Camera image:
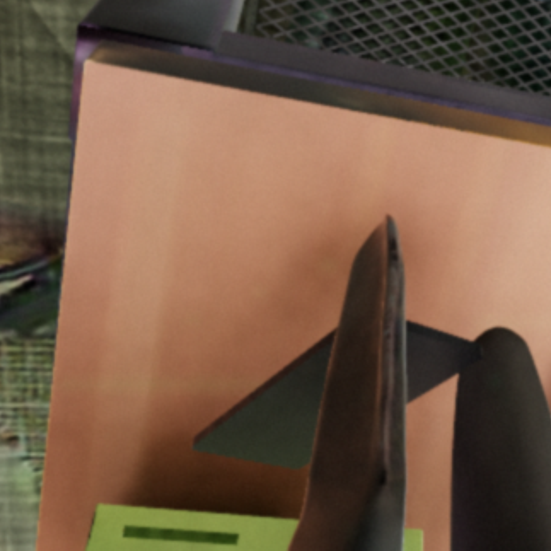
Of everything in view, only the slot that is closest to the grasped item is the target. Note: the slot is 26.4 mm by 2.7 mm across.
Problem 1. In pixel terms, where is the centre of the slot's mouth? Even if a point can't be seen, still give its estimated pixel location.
[181, 535]
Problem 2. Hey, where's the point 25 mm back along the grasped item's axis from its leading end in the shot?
[303, 416]
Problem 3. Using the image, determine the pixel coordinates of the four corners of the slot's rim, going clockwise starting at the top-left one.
[124, 525], [238, 533], [237, 545], [121, 537]
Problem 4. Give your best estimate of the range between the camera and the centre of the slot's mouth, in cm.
22.4 cm
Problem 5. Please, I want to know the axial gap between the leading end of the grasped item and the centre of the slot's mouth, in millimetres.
36
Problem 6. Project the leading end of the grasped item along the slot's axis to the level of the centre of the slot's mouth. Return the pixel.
[221, 511]
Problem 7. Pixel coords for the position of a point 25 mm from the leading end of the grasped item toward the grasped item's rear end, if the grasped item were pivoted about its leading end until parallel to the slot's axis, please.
[267, 406]
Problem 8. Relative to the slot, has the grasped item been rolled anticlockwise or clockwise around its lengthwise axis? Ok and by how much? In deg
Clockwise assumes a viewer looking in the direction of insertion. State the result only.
2.3° anticlockwise
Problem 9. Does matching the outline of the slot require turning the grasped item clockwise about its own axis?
Yes
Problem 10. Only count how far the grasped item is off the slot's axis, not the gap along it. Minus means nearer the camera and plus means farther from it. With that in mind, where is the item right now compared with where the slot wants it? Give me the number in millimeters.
+8 mm
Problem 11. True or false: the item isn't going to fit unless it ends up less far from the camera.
True
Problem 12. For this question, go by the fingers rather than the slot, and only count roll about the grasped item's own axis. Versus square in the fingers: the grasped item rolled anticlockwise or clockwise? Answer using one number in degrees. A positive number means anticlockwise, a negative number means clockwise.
1.1
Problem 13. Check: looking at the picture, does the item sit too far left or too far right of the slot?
Too far right
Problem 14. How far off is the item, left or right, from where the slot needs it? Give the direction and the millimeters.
7 mm right
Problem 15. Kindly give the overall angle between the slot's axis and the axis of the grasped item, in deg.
17.3
